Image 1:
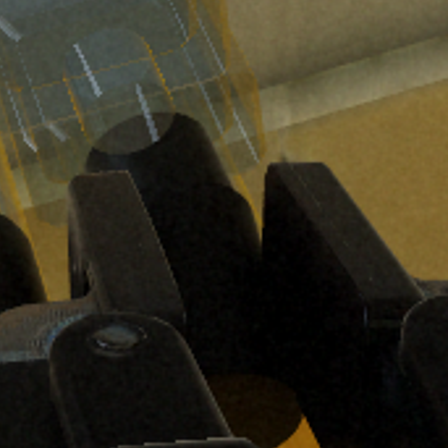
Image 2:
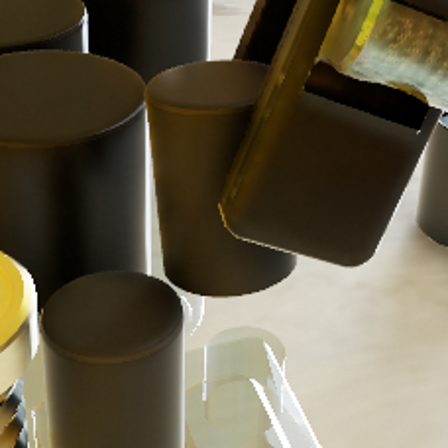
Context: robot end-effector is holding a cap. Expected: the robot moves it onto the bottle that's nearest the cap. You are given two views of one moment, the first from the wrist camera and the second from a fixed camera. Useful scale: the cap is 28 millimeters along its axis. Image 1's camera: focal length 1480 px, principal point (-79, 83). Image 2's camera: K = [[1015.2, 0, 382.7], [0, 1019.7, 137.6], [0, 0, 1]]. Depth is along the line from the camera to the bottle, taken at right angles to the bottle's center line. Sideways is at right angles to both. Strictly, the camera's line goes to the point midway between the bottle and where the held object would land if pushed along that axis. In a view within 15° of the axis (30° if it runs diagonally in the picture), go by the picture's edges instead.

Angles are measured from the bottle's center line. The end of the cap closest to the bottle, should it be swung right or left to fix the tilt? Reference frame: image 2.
It should be swung left.
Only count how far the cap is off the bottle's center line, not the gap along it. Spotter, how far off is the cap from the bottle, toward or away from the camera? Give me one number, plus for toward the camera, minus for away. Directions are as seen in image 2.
+1.6 mm
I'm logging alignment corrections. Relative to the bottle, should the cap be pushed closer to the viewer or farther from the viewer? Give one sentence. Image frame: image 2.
It should be pushed farther from the viewer.
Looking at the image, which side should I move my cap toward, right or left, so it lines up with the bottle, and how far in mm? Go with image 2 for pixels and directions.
Right, 2.6 mm
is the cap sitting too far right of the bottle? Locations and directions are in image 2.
no
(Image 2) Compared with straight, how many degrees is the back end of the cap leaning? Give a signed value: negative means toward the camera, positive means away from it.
+6°
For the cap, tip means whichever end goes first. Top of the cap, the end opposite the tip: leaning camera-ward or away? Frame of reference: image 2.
Away
